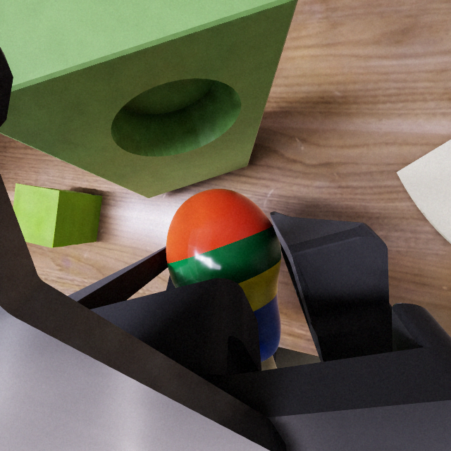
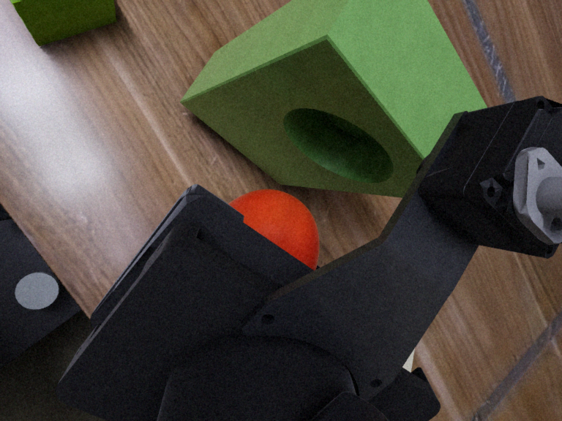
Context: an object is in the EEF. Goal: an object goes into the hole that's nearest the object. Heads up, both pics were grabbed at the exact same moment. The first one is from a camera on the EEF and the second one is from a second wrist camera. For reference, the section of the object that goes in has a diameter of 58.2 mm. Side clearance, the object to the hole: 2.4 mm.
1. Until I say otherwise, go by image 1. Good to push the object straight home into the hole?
No. Shift the object 13 mm toward the camera. Then slide it straight in.
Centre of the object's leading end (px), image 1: (203, 192)
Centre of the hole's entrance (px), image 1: (180, 127)
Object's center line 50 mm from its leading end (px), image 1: (233, 279)
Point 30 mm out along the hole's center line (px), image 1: (199, 184)
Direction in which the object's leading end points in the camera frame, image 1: [-0.33, -0.95, 0.02]
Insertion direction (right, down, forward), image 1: [-0.31, -0.95, 0.03]
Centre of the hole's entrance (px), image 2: (335, 149)
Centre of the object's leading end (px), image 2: (292, 197)
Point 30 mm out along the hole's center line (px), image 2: (308, 197)
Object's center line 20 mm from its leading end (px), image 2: (273, 229)
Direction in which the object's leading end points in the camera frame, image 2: [0.49, -0.85, 0.18]
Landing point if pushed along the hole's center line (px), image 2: (320, 149)
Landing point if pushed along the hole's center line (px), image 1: (185, 138)
